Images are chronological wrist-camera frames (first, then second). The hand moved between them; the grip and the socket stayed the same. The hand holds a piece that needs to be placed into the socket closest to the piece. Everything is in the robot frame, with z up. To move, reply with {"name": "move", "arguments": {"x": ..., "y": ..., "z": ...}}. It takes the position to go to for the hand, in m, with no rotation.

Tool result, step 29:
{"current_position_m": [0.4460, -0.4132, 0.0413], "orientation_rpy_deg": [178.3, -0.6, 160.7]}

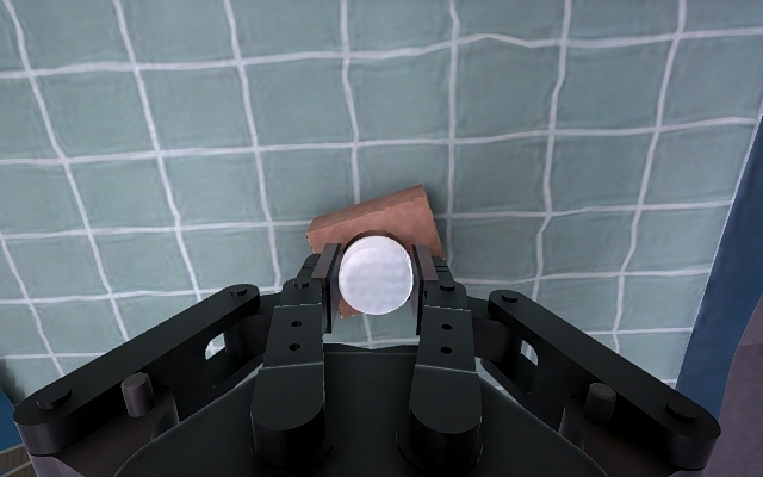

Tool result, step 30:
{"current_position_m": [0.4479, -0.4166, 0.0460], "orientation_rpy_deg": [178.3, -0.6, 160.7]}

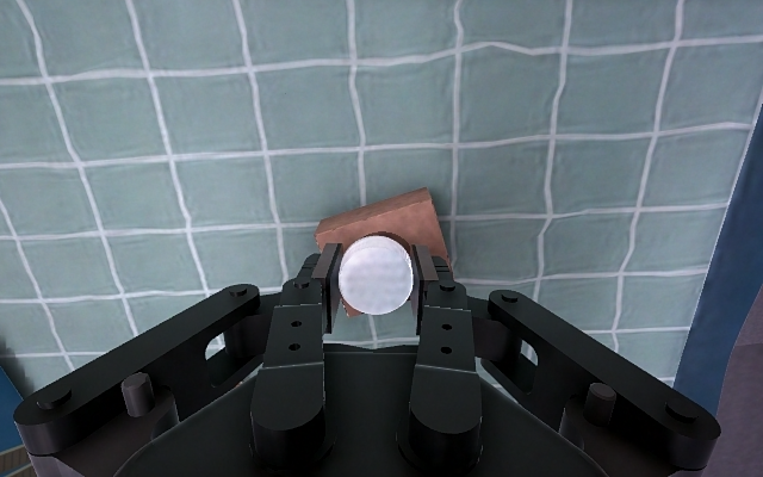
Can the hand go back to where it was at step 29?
{"name": "move", "arguments": {"x": 0.4460, "y": -0.4132, "z": 0.0413}}
